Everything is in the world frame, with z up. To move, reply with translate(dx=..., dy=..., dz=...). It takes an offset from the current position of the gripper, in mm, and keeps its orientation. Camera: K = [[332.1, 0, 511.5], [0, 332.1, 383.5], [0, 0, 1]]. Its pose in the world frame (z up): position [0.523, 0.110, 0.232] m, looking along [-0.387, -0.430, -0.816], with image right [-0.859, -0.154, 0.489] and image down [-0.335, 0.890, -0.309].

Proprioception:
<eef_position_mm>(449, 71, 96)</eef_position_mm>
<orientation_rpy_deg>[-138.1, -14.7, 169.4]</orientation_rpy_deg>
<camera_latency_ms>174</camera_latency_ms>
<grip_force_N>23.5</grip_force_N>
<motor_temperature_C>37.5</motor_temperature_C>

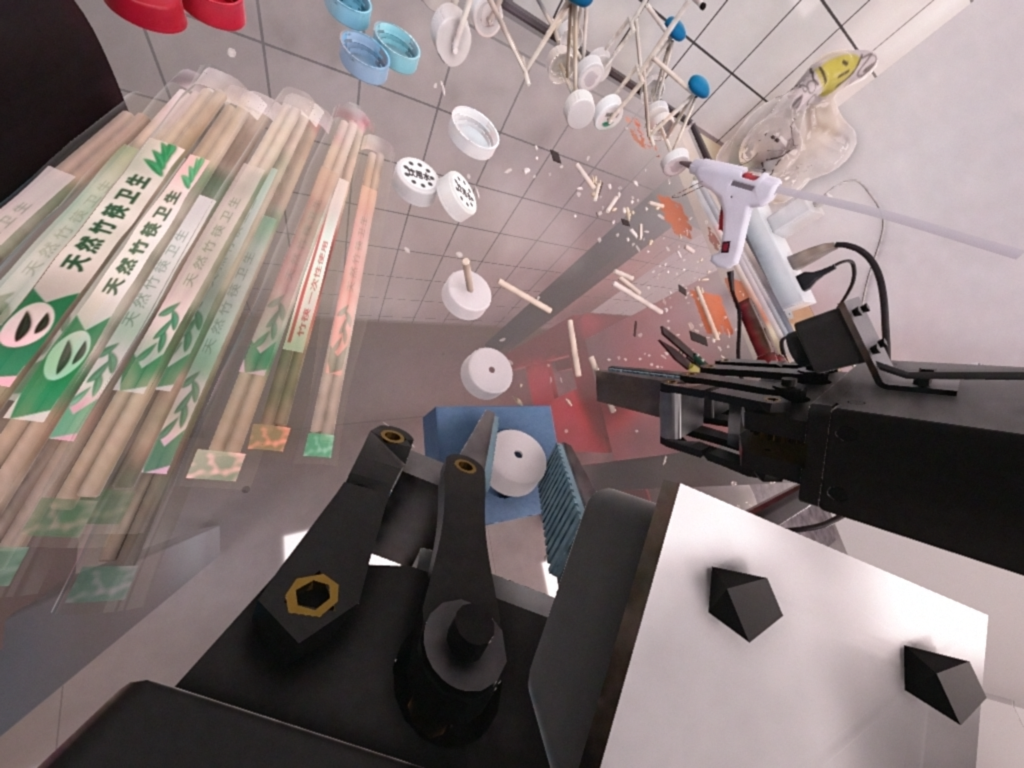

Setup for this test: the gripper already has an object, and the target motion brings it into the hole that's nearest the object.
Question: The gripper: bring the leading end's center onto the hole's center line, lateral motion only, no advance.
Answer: translate(dx=-1, dy=-3, dz=0)
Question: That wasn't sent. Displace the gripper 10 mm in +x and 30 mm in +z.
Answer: translate(dx=10, dy=0, dz=30)
